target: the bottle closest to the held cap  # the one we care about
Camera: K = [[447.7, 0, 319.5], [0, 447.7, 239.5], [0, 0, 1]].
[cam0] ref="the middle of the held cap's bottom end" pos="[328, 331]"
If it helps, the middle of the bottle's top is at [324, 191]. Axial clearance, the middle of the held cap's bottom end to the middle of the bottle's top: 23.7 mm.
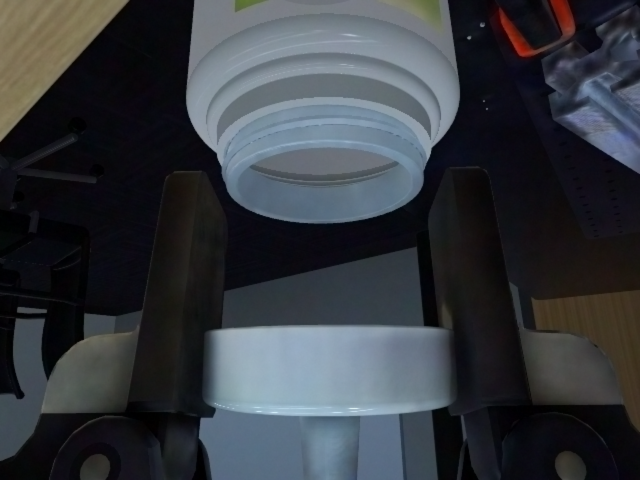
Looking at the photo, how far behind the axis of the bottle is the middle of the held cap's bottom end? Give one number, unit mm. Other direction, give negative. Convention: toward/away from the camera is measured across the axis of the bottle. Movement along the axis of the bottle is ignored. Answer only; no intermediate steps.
3.7

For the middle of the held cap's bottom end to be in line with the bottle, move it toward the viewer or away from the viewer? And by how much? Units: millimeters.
toward, 3.7 mm

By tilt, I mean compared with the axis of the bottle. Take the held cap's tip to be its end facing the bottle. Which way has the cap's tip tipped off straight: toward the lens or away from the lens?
Toward the lens, by 4°.

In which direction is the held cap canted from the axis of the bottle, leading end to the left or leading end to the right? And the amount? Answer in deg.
right, 1°

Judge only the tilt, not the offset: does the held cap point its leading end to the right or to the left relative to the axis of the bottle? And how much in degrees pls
right, 1°

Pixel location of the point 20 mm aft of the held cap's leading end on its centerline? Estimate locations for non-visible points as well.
[330, 463]

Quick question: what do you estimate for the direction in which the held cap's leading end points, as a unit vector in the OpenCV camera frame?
[-0.01, -0.97, 0.24]

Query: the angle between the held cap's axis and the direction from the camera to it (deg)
87°

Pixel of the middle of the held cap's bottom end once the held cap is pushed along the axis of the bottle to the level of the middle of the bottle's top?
[325, 199]

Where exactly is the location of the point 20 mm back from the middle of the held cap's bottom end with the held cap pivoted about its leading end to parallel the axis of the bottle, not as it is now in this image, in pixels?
[332, 465]

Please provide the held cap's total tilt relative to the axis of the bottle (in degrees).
4°
